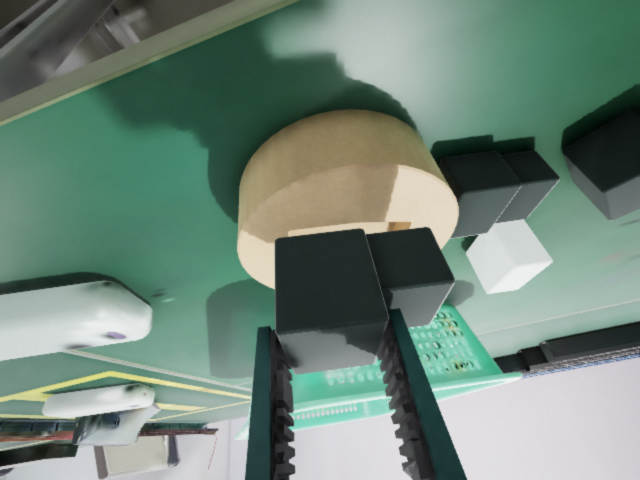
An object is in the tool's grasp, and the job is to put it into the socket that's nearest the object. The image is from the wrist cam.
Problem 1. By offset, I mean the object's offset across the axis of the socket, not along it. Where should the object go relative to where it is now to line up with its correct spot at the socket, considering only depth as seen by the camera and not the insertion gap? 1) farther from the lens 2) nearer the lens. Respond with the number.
1
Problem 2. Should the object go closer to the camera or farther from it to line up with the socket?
Farther
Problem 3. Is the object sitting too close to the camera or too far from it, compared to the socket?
Too close
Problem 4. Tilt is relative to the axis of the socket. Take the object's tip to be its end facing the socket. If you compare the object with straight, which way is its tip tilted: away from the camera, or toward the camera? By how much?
Away from the camera, 4.8 degrees
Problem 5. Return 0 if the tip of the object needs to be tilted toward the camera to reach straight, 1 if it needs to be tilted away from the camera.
0
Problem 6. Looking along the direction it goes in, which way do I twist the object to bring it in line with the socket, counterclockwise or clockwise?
Twist it 1.9° clockwise.
